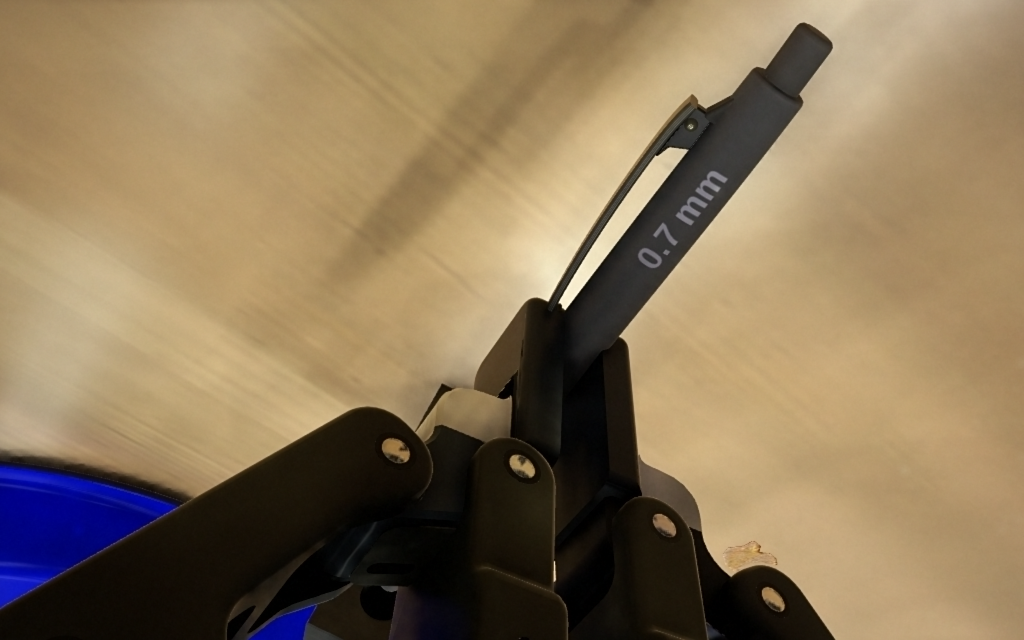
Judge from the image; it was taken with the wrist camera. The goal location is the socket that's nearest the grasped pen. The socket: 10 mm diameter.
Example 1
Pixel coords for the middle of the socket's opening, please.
(383, 598)

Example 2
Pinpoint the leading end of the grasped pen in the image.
(387, 584)

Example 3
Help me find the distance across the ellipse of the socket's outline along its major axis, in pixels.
46

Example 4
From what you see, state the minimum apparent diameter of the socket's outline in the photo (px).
43

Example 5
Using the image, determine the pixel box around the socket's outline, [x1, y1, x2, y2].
[360, 576, 406, 620]

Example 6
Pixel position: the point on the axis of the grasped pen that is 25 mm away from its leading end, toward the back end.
(443, 511)

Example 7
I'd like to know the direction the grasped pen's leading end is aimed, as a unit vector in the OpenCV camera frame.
[-0.50, 0.71, 0.50]

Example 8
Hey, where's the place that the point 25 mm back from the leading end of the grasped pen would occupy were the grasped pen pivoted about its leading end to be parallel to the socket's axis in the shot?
(405, 526)

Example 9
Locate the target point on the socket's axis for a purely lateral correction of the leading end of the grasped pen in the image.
(387, 584)

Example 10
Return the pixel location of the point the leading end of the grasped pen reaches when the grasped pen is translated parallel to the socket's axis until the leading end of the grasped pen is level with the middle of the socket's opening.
(383, 598)

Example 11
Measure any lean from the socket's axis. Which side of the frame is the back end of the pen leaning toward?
Right

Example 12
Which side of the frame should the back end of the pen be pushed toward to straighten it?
Left

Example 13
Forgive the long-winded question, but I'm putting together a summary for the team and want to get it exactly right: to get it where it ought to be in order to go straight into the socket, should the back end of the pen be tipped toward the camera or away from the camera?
Toward

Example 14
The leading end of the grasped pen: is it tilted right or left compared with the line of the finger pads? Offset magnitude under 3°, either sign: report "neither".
neither

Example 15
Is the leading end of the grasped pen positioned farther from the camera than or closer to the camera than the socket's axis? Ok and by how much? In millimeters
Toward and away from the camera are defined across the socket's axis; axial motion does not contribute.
0.1 mm closer

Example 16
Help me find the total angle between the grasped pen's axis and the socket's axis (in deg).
21
